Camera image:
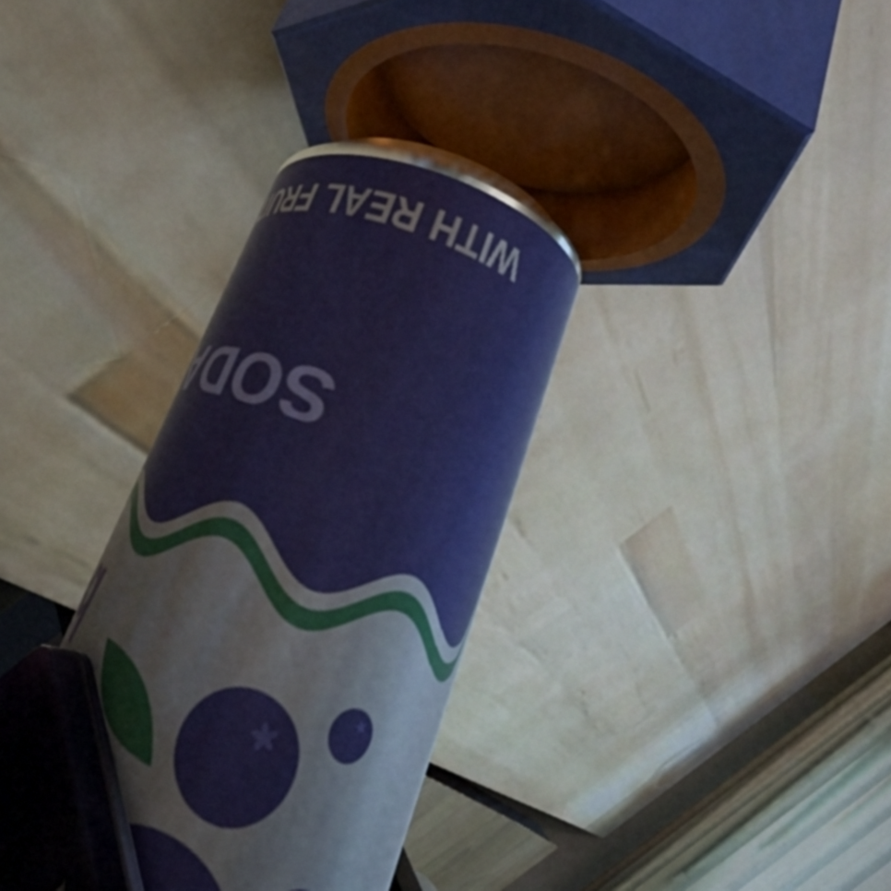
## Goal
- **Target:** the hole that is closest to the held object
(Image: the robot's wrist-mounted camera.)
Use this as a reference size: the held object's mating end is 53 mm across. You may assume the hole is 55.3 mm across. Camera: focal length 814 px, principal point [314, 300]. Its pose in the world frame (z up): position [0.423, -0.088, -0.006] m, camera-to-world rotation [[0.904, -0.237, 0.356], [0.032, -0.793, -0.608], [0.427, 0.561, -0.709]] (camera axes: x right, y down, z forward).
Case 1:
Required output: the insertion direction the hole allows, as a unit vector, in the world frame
[0.66, 0.50, -0.57]
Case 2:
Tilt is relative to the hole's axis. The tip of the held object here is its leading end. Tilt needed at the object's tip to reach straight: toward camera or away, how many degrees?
Away, 3°
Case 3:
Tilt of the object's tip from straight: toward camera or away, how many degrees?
Toward, 3°
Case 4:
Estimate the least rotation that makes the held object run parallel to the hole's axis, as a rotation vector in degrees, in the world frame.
[-2, 1, -2]
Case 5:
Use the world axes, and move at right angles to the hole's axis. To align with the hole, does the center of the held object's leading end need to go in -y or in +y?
+y
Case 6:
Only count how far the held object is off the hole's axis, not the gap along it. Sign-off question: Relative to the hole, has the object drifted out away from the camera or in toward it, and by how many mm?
Out away from the camera, 10.7 mm
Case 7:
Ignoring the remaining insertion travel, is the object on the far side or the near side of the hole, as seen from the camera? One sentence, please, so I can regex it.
It is on the far side.
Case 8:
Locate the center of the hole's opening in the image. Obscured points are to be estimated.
[508, 168]
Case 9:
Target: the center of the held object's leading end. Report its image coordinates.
[431, 213]
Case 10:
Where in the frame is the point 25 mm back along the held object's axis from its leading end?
[380, 345]
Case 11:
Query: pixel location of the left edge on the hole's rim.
[345, 113]
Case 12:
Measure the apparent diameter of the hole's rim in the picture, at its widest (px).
360
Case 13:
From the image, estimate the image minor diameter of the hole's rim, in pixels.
200
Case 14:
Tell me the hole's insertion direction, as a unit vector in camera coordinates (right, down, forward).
[0.37, -0.87, 0.34]
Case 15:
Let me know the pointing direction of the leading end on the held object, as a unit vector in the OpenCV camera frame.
[0.37, -0.88, 0.29]
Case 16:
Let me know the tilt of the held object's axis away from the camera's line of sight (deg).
64
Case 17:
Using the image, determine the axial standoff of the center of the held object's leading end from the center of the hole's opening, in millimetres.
6.4
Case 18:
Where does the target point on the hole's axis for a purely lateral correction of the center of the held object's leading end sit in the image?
[496, 202]
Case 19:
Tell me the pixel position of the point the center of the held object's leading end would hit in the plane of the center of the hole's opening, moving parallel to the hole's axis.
[443, 182]
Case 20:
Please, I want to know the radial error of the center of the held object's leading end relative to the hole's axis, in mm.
14.1
